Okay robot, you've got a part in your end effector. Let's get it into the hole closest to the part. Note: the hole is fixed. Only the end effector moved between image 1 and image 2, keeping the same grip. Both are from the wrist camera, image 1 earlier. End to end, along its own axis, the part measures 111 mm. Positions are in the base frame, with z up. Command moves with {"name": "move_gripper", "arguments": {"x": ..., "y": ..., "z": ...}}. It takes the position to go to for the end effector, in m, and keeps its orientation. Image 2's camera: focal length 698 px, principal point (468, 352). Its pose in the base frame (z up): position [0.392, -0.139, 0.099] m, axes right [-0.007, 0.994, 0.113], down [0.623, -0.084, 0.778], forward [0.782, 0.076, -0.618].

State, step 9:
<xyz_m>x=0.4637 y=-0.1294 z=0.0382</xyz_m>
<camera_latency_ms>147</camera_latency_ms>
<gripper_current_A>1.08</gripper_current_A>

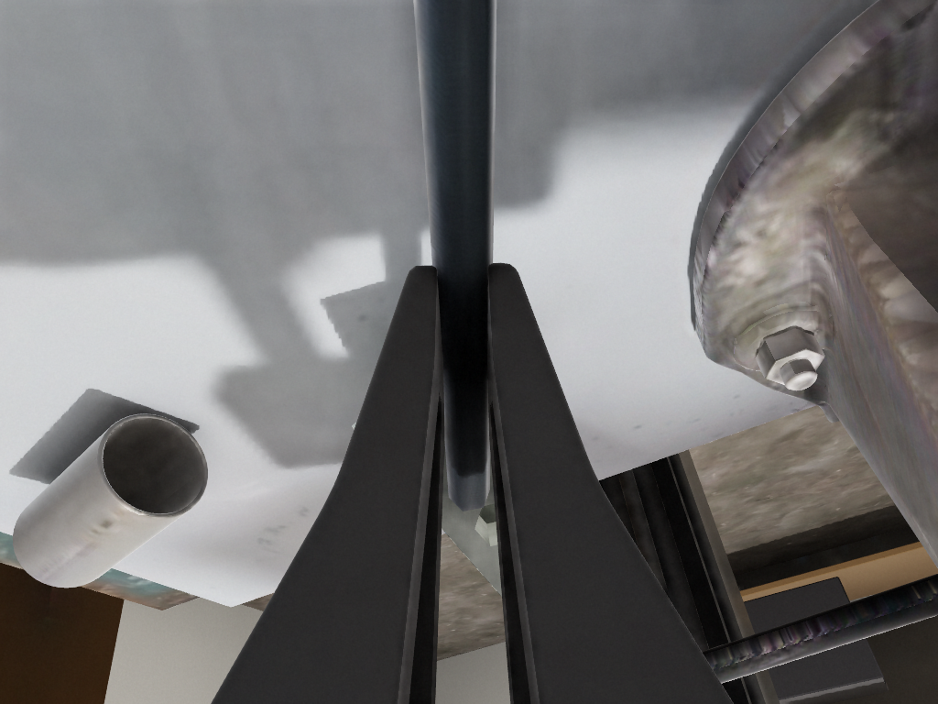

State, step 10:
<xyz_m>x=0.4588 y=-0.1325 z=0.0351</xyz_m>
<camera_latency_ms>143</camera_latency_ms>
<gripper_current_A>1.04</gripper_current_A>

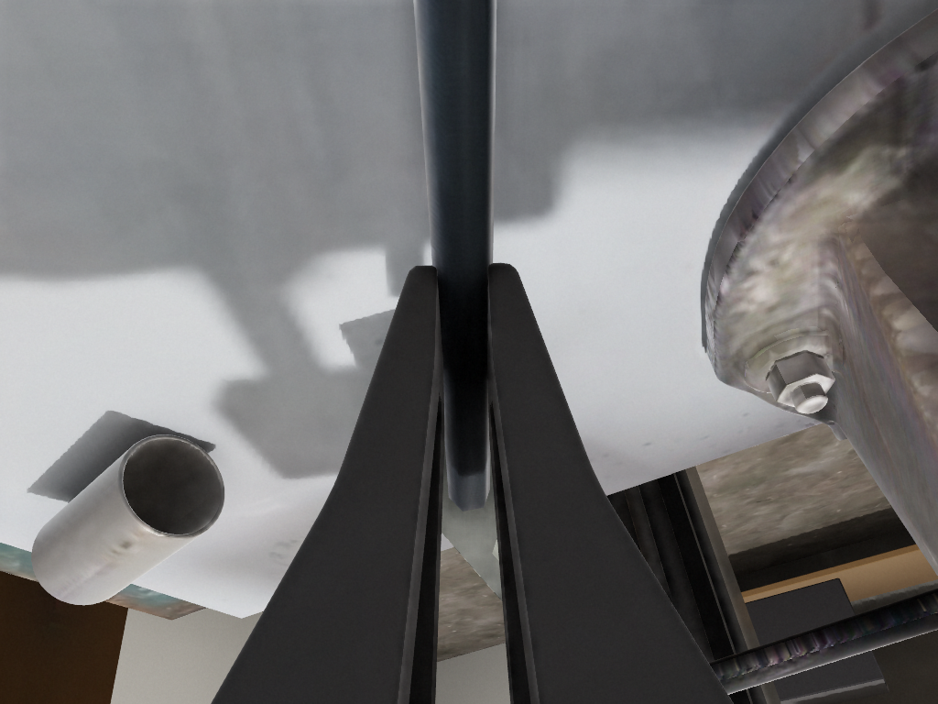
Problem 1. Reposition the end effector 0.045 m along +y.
{"name": "move_gripper", "arguments": {"x": 0.4588, "y": -0.0875, "z": 0.0351}}

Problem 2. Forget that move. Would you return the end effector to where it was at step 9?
{"name": "move_gripper", "arguments": {"x": 0.4637, "y": -0.1294, "z": 0.0382}}
